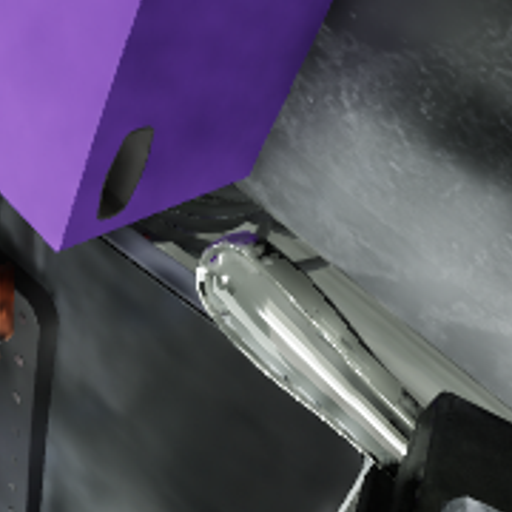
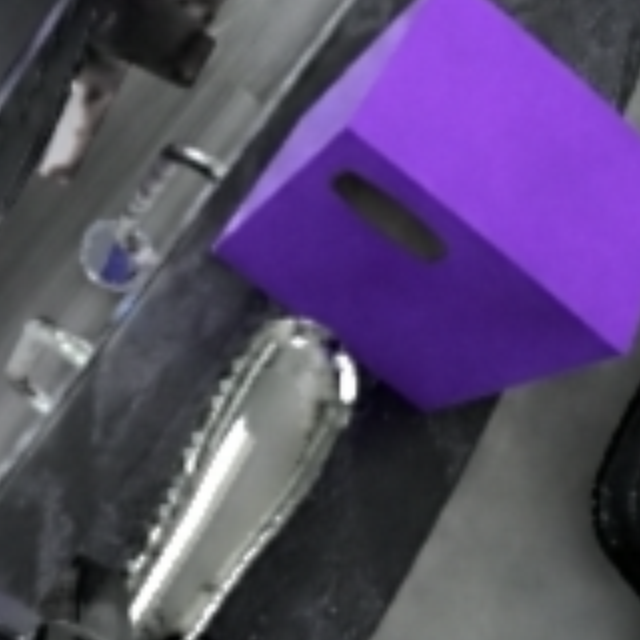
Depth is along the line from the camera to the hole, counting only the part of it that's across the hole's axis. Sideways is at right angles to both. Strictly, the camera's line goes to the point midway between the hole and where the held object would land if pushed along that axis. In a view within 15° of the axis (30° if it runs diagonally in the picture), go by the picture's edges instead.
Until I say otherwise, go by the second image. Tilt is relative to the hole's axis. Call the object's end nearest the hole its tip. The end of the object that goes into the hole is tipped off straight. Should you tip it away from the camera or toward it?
toward
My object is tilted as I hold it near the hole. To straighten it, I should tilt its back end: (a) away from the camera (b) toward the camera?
a
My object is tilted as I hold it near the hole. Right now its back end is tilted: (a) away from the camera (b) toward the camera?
b
